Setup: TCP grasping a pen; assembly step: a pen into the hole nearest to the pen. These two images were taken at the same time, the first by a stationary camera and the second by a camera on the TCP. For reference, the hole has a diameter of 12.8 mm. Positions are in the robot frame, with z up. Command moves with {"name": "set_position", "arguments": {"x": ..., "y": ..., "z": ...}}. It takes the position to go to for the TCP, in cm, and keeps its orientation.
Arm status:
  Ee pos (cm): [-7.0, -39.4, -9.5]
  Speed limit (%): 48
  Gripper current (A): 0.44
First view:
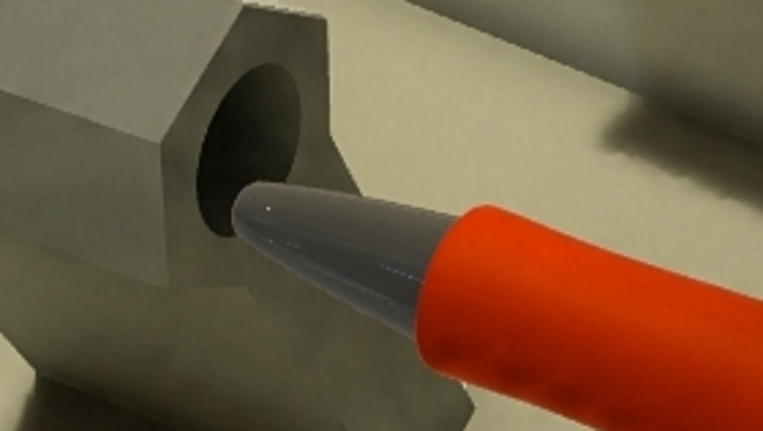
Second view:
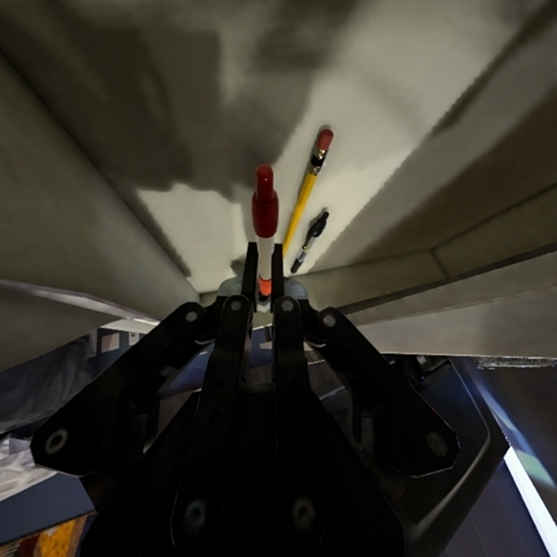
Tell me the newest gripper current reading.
0.44 A
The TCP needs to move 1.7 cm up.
{"name": "set_position", "arguments": {"x": -7.0, "y": -39.4, "z": -7.8}}
